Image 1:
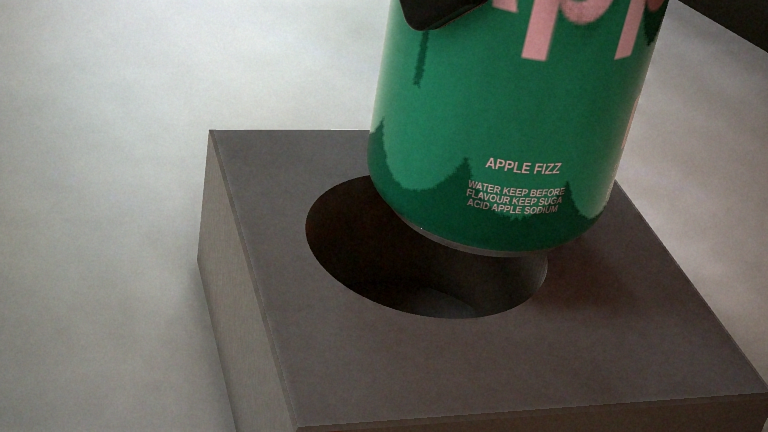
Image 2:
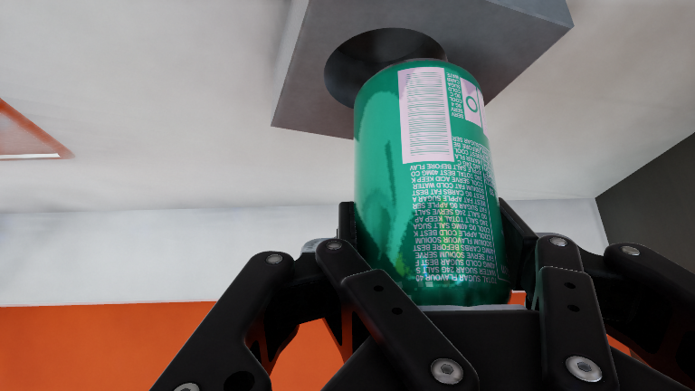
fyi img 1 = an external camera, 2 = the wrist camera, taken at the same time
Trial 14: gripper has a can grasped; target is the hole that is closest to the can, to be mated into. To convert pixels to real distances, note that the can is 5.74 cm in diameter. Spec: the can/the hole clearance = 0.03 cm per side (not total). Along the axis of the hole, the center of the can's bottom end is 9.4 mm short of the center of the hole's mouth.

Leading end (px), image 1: (481, 197)
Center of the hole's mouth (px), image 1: (427, 240)
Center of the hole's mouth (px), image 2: (384, 76)
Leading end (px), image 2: (415, 93)
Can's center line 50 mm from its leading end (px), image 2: (422, 192)
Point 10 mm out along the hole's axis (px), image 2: (386, 93)
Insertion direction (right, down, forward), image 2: [-0.03, -0.92, 0.39]
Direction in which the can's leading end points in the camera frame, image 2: [0.01, -0.92, 0.38]
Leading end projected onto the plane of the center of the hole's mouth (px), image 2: (413, 77)
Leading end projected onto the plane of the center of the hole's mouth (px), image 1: (473, 229)
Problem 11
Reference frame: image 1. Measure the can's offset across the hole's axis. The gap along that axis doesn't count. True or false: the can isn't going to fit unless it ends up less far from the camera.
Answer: True
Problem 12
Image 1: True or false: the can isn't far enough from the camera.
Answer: False
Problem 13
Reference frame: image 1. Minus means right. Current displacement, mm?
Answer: -10.2 mm
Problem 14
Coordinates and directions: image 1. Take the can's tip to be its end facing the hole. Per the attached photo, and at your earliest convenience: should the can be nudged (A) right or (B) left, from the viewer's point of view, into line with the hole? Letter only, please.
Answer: B
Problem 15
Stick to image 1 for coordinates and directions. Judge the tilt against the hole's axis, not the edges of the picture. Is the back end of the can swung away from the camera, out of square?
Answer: No
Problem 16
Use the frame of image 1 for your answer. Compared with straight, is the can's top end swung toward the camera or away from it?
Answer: The top end is swung toward the camera.
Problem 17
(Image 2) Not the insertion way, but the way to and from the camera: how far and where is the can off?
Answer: 3.3 mm too far from the camera
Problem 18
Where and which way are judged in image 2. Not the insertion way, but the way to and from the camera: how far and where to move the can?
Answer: 3.3 mm closer to the camera
